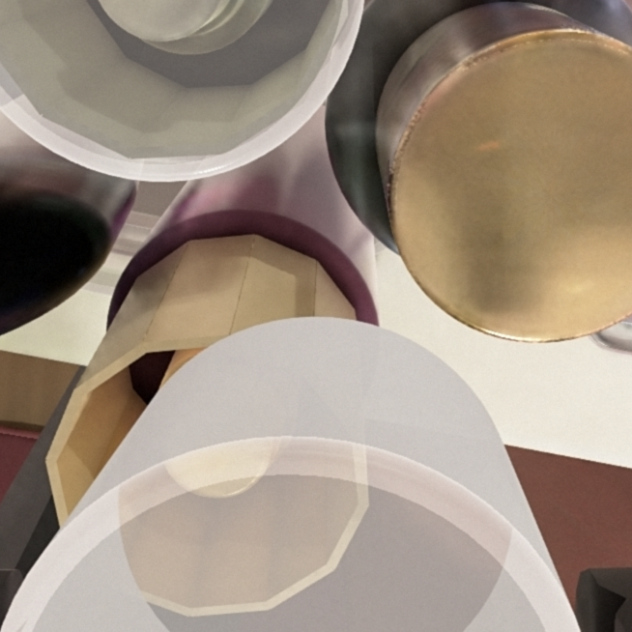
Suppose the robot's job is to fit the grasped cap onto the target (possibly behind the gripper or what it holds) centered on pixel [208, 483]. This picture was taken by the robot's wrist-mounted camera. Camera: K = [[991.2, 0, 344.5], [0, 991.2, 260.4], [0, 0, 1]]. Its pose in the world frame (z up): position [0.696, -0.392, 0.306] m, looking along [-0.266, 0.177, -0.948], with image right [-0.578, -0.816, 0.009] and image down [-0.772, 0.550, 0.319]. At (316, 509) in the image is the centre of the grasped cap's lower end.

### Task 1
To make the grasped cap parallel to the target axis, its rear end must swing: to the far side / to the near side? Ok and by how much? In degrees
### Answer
10° to the far side

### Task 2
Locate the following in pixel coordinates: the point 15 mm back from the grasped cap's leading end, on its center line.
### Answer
(312, 564)

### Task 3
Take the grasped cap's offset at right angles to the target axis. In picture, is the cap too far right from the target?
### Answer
Yes

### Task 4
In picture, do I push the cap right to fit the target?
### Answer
No

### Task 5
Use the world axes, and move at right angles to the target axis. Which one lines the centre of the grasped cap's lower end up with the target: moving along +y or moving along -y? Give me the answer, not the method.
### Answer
+y

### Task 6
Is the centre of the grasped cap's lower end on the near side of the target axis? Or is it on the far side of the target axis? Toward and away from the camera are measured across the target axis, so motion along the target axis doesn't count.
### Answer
Near side

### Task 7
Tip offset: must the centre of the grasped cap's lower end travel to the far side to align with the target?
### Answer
Yes

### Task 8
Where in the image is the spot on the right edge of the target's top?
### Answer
(368, 502)

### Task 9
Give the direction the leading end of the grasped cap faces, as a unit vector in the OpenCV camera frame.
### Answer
[0.00, -0.14, 0.99]

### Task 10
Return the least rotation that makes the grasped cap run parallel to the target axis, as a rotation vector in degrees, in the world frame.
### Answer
[-5, -9, 0]

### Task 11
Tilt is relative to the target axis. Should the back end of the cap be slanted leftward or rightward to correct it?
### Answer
It should be slanted rightward.

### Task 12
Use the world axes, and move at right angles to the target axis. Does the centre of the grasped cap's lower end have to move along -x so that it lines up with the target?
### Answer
No

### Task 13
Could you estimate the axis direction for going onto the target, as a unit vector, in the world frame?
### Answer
[0.00, 0.00, -1.00]

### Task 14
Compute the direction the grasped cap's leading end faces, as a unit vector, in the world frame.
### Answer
[-0.15, 0.09, -0.98]

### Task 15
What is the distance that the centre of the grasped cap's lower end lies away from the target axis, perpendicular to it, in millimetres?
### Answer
15
